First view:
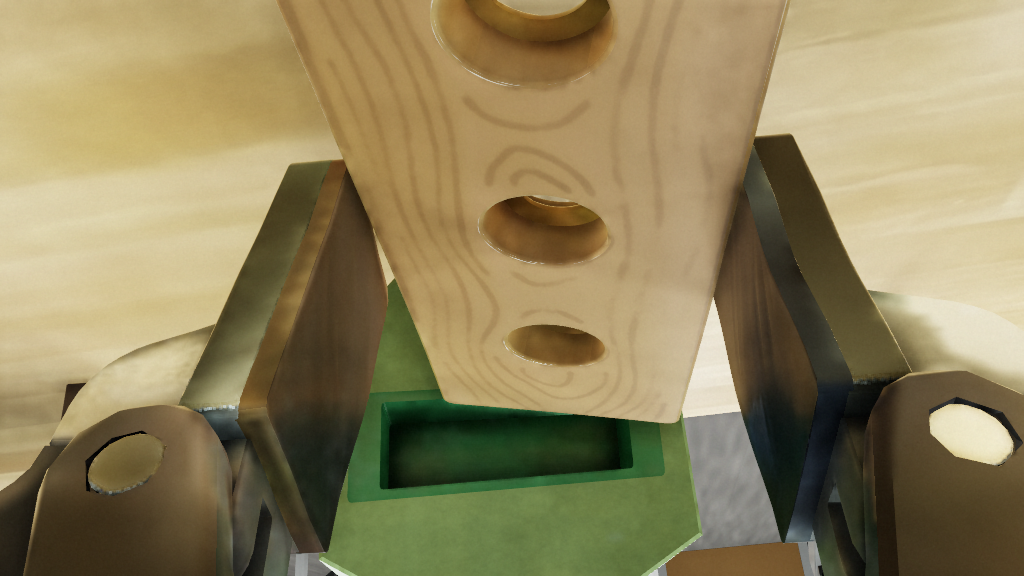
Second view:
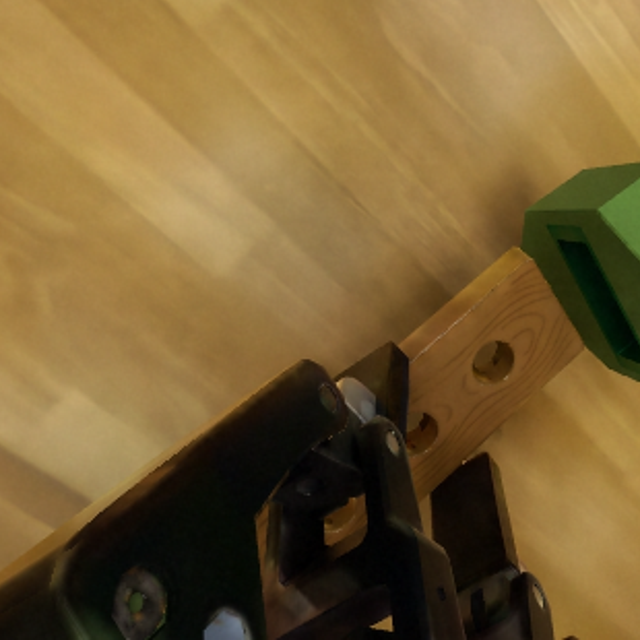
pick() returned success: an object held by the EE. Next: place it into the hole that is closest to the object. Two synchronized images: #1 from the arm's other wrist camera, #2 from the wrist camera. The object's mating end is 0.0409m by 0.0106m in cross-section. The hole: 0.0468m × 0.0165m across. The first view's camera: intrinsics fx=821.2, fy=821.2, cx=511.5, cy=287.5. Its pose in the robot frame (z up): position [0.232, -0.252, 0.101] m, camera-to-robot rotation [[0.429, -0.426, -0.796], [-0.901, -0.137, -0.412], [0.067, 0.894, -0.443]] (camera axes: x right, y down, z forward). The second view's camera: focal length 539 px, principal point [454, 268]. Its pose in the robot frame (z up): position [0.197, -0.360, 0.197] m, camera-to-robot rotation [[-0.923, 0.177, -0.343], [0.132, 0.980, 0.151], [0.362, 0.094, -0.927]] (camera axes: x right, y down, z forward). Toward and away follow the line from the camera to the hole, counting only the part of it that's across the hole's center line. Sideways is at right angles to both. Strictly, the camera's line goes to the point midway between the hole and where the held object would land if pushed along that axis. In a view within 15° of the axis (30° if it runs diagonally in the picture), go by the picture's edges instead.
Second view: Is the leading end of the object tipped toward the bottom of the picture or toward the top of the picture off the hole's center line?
up
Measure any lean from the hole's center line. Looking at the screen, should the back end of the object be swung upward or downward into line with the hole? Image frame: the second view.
upward
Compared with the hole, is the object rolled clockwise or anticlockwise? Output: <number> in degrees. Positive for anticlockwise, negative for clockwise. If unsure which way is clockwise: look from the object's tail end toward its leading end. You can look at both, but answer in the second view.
-13
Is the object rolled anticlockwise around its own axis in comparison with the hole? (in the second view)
no
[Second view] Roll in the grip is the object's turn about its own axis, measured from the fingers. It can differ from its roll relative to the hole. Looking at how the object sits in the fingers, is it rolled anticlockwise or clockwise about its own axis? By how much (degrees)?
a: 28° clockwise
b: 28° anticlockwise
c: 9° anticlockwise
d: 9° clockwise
d
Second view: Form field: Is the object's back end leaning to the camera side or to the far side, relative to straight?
The back end leans 6° to the far side.
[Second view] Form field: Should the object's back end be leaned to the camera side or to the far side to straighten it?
The back end should be leaned 6° to the camera side.
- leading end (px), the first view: [563, 390]
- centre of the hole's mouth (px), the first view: [506, 437]
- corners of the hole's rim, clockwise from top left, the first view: [380, 402], [624, 389], [635, 473], [379, 489]
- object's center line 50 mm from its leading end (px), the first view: [551, 236]
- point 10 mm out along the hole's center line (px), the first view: [507, 421]
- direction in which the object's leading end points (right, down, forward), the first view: [0.09, 0.49, 0.87]
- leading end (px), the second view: [554, 295]
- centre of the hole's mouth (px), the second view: [603, 303]
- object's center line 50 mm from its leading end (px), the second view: [431, 405]
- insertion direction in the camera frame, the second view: [0.79, -0.56, 0.25]
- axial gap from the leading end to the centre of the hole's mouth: 11.3 mm
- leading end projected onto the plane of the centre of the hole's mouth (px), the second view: [580, 275]
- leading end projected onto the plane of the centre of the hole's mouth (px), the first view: [558, 410]
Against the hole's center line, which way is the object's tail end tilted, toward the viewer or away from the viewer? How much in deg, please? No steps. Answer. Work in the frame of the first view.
away, 2°
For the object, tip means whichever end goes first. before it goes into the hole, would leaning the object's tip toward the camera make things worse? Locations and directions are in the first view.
yes
